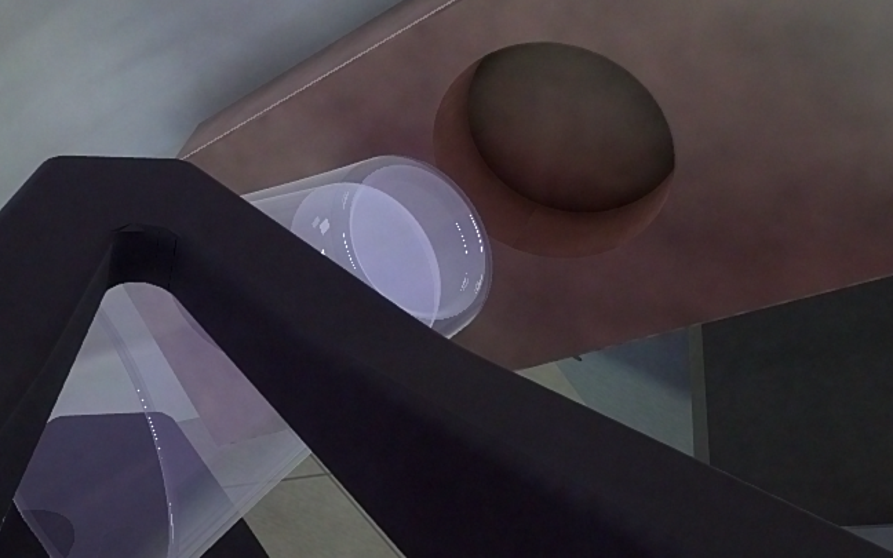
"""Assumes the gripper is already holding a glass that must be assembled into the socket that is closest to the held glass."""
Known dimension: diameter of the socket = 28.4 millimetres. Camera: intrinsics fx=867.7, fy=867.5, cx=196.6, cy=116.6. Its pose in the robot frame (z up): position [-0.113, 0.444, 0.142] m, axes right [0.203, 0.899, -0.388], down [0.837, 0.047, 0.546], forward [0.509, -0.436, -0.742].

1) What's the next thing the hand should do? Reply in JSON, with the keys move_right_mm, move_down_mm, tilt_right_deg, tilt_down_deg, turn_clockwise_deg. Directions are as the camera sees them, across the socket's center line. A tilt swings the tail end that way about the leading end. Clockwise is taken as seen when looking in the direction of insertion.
{"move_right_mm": 12.6, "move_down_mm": -12.4, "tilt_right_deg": 15, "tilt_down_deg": 2, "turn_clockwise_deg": 0}
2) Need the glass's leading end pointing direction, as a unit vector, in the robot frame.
[0.30, 0.38, -0.87]
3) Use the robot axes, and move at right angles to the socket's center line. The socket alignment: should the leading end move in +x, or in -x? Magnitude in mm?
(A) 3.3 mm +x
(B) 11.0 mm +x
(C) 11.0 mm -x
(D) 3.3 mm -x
C
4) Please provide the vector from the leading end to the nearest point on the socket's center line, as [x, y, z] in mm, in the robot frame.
[-11.0, 13.8, -0.9]
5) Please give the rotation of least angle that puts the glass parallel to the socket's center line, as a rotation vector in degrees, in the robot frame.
[-14, 4, -3]
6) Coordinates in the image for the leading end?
[412, 242]
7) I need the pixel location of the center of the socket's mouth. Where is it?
[544, 153]
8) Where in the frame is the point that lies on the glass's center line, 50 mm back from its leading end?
[95, 405]
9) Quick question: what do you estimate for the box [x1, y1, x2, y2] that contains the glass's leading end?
[340, 152, 497, 331]
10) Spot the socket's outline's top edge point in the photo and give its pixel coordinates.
[562, 43]
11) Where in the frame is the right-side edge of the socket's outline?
[672, 180]
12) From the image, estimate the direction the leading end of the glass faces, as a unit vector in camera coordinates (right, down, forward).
[0.74, -0.21, 0.64]
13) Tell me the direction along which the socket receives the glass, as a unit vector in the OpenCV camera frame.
[0.55, -0.30, 0.78]
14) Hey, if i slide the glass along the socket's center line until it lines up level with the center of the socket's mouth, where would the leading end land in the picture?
[435, 215]
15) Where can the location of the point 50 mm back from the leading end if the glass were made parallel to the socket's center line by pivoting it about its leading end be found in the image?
[201, 490]
